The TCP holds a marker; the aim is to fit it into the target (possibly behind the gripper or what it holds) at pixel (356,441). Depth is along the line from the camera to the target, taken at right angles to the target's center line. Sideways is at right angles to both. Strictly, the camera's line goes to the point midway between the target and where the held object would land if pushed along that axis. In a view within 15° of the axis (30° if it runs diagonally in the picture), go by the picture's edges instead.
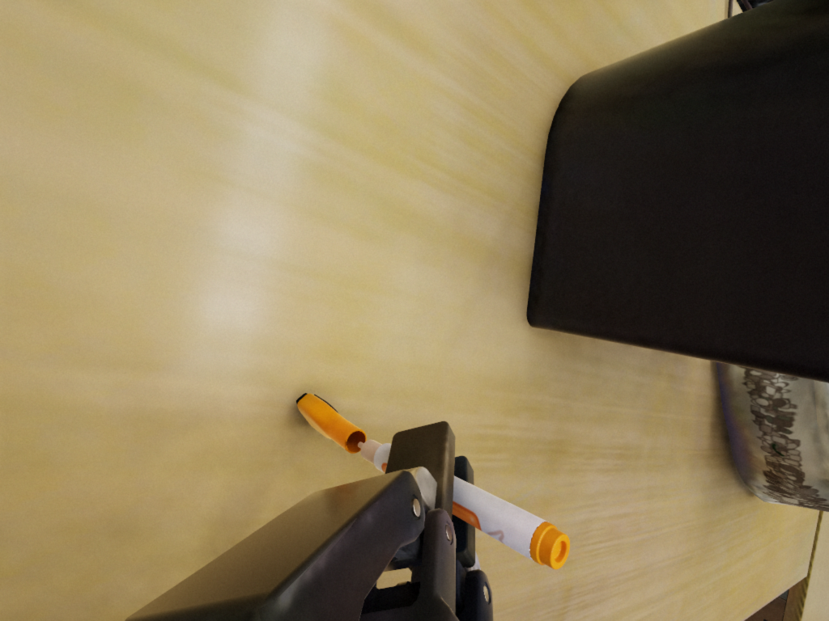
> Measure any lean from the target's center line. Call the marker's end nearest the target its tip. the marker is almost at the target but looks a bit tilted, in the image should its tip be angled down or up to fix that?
its tip should be angled up.

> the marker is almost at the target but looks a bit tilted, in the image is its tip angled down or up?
its tip is angled down.
